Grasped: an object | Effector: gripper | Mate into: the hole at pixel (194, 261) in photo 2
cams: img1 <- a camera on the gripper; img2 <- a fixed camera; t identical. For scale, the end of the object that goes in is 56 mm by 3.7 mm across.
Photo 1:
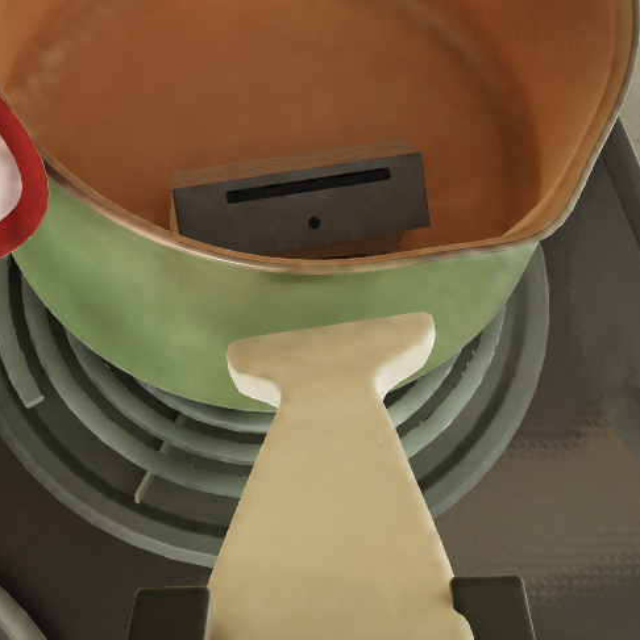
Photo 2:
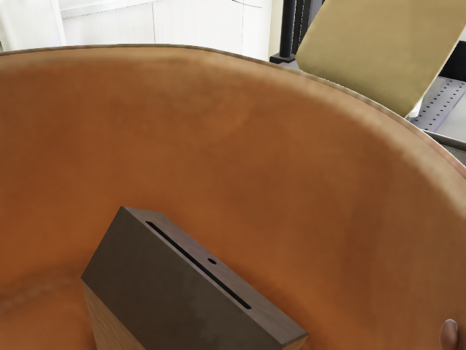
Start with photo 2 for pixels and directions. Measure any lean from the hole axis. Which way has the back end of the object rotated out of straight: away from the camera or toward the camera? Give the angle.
Toward the camera, 11°
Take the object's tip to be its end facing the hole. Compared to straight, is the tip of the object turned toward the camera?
No
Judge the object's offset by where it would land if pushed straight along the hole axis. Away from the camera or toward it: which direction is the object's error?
Away from the camera.
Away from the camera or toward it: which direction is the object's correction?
Toward the camera.
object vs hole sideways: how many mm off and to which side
15.4 mm, right
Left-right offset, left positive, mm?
-15.4 mm
